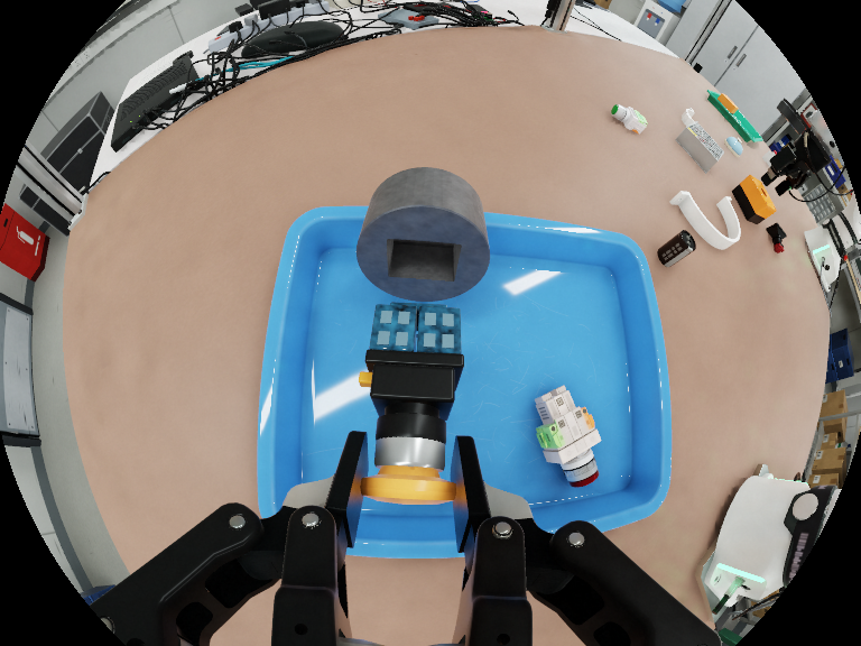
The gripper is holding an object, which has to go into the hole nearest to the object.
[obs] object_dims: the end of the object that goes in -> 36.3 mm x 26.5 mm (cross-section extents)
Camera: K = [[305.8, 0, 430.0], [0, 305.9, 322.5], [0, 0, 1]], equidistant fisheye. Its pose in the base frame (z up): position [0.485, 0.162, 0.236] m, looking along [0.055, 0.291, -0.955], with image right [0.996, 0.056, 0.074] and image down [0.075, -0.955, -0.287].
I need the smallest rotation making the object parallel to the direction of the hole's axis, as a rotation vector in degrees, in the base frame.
[-1, 0, 0]
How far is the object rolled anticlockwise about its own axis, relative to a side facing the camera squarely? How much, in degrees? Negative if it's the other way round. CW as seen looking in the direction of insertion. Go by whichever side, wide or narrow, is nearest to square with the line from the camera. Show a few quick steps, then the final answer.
Across its leading end, its midline runs from (391, 312) to (445, 314)
Square to the camera, that would run from (391, 311) to (445, 315)
So it's rolled about 2° anticlockwise
Final answer: 2
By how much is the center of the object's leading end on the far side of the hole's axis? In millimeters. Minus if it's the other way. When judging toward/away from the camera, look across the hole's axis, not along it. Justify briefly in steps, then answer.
Leading end at (418, 313), hole at (422, 261)
Gap along the axis ≈ 43.7 mm
Pushed straight in, it lands at (423, 247)
Its miss has a component of 13.6 px nearer to the camera
Scale that way ≈ 1.31 px/mm
Offset = 13.6 / 1.31 = 10.4 mm
Final answer: -10.4
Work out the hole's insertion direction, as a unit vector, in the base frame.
[0.00, 0.96, -0.29]
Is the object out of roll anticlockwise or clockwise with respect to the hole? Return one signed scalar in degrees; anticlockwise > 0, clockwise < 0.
2
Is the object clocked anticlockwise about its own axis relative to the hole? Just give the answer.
Yes
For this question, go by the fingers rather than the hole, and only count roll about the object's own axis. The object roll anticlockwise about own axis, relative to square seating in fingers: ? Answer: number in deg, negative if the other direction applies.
2
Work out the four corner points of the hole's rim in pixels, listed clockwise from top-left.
(386, 238), (461, 244), (454, 281), (388, 276)
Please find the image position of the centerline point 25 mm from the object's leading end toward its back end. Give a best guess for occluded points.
(415, 364)
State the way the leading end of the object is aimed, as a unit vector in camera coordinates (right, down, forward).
[0.03, -0.84, 0.55]
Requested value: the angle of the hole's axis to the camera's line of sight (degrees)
45
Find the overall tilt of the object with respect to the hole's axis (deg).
1
